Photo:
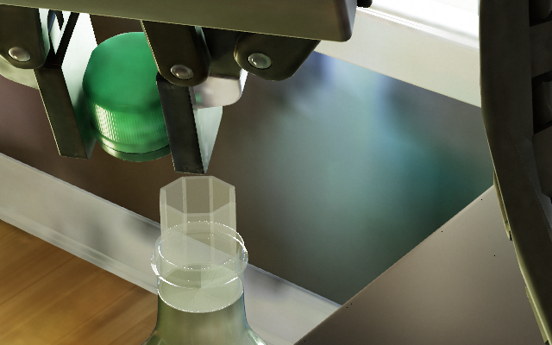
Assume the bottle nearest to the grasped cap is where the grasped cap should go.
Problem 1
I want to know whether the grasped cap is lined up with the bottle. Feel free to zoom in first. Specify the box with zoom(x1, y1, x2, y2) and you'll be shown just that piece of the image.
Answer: zoom(0, 0, 300, 300)
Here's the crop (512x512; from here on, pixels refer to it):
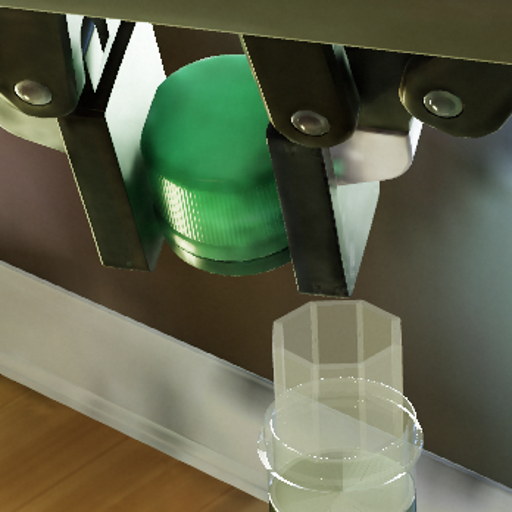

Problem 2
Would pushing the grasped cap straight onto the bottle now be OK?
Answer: Not yet. Tilt the grasped cap's rear end 5° right and 22° farther from the camera, pivoting on its leading end. Shift the grasped cap 13.1 mm right. Then guide it straight on.

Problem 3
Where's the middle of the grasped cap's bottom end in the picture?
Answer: (244, 208)

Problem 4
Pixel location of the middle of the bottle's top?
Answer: (337, 333)

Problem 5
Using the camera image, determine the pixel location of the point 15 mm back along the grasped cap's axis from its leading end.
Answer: (231, 143)

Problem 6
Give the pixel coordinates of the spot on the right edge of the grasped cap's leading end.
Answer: (329, 200)

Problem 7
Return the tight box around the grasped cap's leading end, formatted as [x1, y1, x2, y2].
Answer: [159, 142, 329, 276]

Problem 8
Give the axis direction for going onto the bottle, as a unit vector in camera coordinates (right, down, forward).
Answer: [0.00, 0.85, 0.52]

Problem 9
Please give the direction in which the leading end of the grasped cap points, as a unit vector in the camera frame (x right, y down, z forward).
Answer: [0.05, 0.60, 0.80]

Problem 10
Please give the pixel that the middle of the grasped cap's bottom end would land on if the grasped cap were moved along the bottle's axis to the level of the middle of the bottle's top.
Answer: (251, 338)

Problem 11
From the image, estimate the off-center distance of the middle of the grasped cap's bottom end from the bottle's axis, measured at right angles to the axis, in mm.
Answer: 13.1
